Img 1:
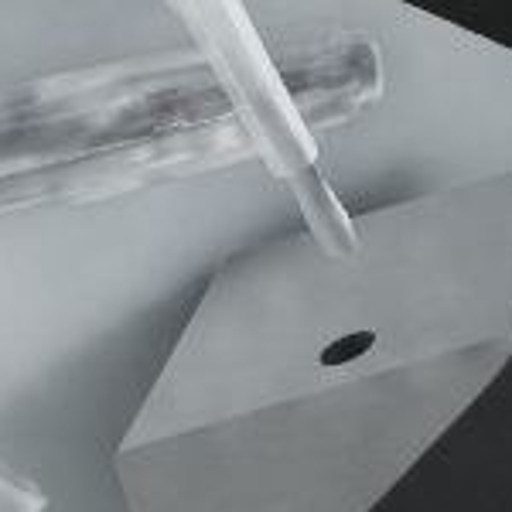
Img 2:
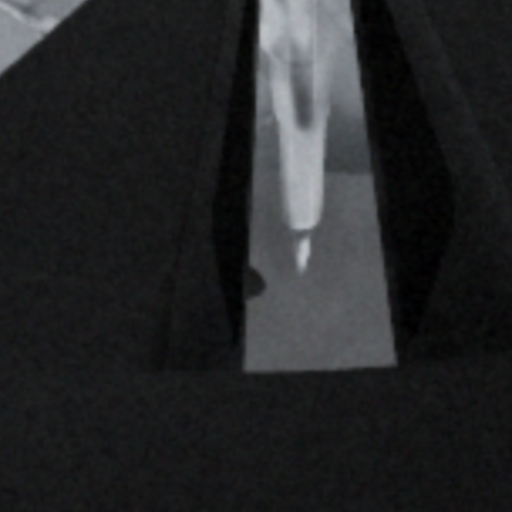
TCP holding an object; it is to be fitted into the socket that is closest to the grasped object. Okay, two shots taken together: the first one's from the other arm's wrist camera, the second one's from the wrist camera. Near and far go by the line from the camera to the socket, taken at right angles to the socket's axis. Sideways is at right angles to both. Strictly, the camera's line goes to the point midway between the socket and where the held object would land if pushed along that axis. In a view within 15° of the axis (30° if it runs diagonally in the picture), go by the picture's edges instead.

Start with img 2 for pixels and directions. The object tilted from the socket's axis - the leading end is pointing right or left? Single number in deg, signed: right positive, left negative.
17
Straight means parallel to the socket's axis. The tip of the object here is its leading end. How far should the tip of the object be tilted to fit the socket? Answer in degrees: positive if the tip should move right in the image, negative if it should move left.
-17°
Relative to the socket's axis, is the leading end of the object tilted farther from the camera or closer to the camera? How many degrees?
farther, 10°
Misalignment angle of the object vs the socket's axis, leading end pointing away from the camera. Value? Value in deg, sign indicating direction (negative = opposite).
10
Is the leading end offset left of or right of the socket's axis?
right
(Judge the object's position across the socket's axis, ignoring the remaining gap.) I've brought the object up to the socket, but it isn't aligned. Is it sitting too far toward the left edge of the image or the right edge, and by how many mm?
The right edge, 6.0 mm
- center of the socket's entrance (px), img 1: (347,348)
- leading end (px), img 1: (345,252)
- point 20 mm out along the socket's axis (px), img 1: (300,204)
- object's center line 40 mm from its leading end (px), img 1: (216,19)
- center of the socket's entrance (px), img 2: (244,281)
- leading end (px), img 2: (301,265)
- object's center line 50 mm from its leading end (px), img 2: (301,84)
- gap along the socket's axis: 9.7 mm
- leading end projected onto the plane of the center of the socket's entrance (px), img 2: (281,289)
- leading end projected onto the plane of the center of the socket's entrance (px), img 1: (366,319)
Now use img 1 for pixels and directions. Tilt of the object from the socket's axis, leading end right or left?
right
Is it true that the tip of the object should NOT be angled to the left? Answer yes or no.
no
